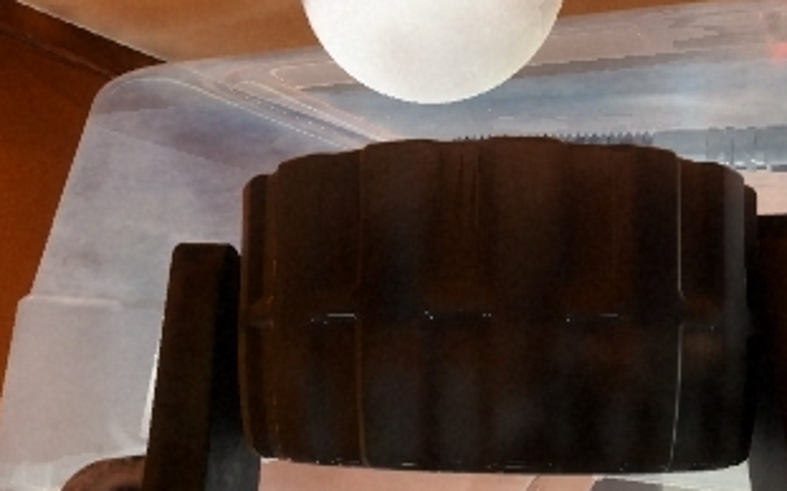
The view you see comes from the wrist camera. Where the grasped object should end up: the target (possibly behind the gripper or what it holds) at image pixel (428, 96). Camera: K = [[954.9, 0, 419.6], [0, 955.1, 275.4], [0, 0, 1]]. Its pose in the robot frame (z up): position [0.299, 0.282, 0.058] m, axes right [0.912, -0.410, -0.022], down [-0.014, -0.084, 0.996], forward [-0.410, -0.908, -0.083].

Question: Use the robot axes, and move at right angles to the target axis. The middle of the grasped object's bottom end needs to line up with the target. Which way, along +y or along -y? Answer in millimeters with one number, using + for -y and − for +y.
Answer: 5
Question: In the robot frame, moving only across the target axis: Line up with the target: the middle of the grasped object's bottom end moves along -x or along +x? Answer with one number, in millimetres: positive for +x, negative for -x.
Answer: -11
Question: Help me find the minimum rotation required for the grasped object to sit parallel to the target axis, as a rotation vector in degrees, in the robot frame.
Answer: [2, -1, 0]
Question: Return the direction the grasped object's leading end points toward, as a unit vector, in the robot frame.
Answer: [-0.02, -0.04, -1.00]
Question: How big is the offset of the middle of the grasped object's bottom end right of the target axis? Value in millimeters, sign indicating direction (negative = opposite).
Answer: 9
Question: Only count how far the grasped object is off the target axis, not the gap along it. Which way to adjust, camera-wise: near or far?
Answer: Far.
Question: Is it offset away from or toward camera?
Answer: Toward
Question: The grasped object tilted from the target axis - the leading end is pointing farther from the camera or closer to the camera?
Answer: Farther
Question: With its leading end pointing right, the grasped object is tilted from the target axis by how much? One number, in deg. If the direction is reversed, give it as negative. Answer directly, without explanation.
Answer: 0
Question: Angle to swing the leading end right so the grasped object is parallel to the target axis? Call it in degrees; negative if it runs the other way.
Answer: 0
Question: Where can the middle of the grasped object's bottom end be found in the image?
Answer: (494, 198)
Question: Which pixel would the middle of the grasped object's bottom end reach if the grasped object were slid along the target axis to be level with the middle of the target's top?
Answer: (496, 77)
